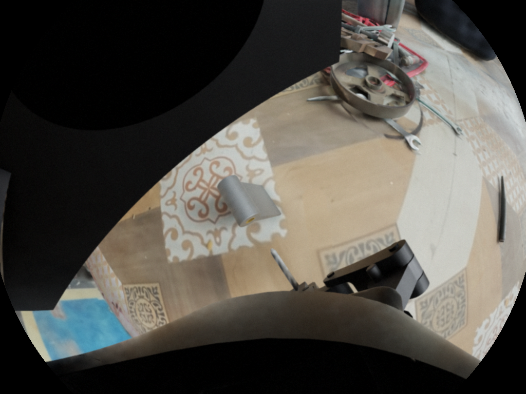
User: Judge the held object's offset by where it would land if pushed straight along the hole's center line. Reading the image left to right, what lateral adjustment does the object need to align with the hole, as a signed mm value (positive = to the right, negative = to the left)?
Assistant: -2 mm
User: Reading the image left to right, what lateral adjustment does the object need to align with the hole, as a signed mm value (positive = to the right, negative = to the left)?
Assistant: -2 mm
